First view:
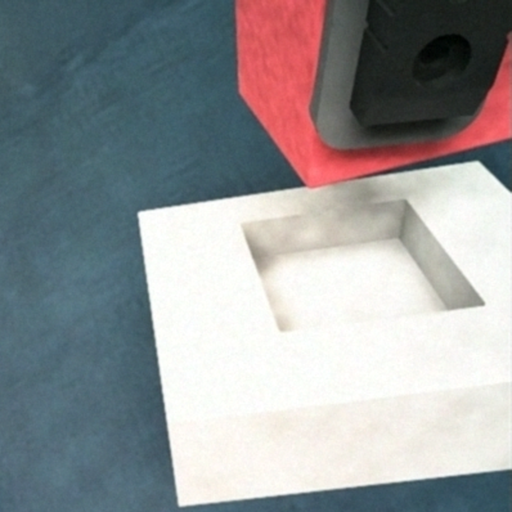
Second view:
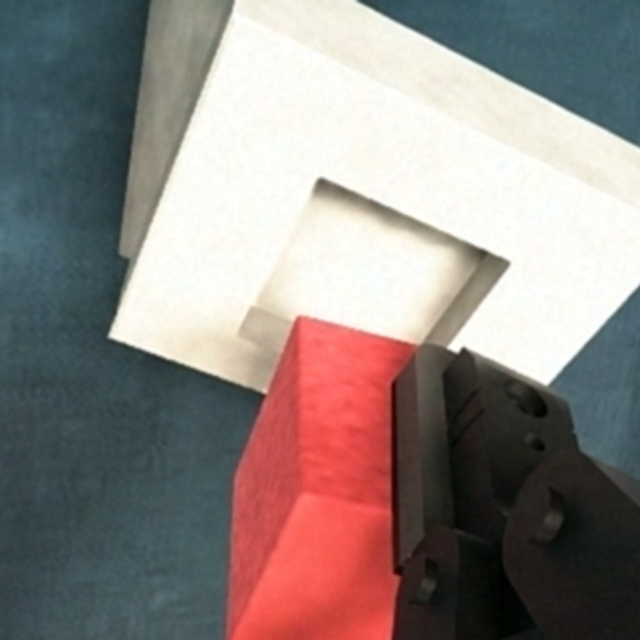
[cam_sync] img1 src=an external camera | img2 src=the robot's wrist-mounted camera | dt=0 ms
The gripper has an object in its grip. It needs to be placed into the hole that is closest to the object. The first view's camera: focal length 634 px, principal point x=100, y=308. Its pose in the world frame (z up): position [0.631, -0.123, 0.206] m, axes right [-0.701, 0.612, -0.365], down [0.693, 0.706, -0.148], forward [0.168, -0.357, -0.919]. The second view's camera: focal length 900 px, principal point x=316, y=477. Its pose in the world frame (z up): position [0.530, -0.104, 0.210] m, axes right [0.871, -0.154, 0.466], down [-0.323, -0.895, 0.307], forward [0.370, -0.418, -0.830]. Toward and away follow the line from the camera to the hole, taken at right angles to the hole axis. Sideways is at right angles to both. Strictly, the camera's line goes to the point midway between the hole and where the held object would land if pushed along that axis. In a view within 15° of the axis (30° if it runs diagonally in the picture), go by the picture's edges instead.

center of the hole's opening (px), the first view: x=348, y=259
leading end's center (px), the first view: x=367, y=111
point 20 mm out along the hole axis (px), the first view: x=359, y=174
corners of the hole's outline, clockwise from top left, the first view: x=239, y=223, x=405, y=198, x=487, y=305, x=279, y=333
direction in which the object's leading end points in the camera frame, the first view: [0.19, 0.70, 0.69]
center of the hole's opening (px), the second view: x=367, y=300
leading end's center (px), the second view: x=368, y=425
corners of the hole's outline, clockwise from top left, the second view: x=318, y=175, x=513, y=262, x=406, y=400, x=234, y=336
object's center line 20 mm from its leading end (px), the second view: x=378, y=520
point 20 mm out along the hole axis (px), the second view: x=368, y=374
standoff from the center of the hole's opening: 32.4 mm
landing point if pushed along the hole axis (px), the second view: x=368, y=299
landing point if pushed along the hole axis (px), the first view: x=349, y=260
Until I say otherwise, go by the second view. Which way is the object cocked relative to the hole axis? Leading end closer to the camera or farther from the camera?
farther
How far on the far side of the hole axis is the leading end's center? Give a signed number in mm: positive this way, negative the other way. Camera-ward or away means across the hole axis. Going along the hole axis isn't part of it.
-0.3
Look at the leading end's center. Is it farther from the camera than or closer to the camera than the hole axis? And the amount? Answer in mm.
0.3 mm closer
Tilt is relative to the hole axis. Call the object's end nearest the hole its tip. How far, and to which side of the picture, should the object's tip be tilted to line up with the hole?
4° to the right
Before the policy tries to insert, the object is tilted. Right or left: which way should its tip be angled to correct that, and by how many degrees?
Right, 4 degrees
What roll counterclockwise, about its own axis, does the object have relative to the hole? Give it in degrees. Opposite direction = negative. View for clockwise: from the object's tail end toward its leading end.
7
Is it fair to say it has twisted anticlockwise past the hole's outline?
Yes
